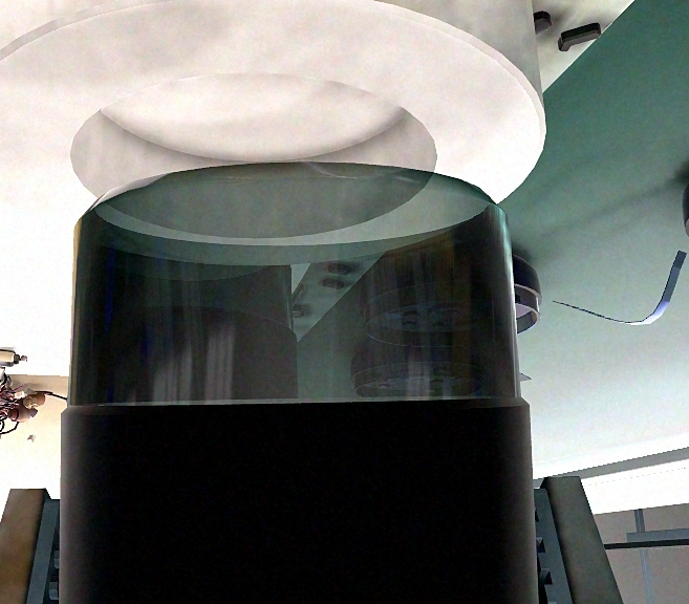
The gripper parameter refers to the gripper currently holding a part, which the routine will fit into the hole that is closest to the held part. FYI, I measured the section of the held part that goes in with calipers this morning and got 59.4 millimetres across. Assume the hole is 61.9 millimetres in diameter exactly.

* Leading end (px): (292, 212)
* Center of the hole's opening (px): (255, 171)
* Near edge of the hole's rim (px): (250, 72)
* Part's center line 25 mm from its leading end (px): (295, 392)
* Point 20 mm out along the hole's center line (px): (256, 281)
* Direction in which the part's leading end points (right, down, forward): [-0.02, -0.99, 0.10]
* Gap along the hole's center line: 18.3 mm
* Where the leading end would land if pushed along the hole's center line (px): (290, 97)
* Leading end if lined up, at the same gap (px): (256, 271)
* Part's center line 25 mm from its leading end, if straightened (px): (295, 389)

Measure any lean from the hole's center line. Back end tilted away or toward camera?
away

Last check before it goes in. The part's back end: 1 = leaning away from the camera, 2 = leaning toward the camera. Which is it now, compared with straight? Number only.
1

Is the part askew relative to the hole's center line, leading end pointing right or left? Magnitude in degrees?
0°

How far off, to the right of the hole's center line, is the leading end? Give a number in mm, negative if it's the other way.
5.6

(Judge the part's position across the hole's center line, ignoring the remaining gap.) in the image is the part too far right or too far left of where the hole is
too far right

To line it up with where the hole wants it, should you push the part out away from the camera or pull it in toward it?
Push out

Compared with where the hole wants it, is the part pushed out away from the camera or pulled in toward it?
Pulled in
